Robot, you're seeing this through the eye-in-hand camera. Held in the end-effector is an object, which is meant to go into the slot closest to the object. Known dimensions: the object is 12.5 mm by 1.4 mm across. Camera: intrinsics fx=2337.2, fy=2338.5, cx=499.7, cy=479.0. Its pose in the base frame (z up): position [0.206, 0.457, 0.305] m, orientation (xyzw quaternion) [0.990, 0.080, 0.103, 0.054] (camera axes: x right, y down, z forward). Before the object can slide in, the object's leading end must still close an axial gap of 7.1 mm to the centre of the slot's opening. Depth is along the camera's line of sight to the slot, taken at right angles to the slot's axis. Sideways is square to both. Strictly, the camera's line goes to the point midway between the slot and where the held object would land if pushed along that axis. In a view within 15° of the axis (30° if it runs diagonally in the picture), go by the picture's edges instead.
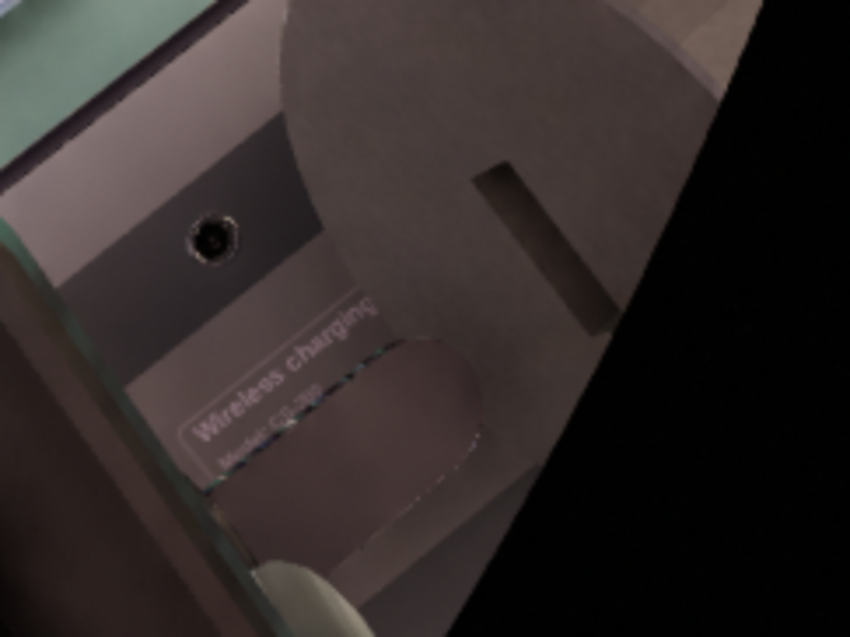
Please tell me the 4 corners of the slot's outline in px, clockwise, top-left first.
(469, 179), (506, 159), (630, 323), (591, 338)
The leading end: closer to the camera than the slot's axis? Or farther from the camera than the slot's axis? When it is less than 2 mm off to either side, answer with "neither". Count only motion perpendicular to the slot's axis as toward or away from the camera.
Farther
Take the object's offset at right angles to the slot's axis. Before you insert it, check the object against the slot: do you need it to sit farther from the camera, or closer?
Closer
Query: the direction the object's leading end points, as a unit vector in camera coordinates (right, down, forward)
[0.70, -0.60, 0.39]
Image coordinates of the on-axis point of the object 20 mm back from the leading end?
(302, 504)
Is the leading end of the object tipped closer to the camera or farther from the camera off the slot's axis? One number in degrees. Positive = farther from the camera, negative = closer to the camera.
-5
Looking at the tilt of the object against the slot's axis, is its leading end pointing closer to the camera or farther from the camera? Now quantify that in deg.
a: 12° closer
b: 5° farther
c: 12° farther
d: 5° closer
d
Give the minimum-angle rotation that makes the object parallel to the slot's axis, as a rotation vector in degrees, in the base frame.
[-4, 5, 3]
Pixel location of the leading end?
(468, 367)
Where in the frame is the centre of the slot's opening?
(550, 251)
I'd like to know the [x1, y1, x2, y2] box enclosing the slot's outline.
[469, 159, 630, 338]
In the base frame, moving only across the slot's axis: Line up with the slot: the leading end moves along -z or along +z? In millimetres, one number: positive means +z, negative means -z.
10
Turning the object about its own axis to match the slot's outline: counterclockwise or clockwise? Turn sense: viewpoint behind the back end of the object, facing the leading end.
Counterclockwise
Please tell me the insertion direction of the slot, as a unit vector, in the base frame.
[0.61, 0.68, -0.41]
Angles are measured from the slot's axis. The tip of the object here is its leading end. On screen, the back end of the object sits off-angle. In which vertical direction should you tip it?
Down
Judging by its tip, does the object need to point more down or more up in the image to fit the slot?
up
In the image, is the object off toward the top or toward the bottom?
Bottom
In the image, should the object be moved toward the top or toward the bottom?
Top
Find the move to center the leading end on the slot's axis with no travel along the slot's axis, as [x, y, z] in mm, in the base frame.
[-0.4, 6.3, 9.8]
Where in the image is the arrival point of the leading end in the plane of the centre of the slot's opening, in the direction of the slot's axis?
(519, 318)
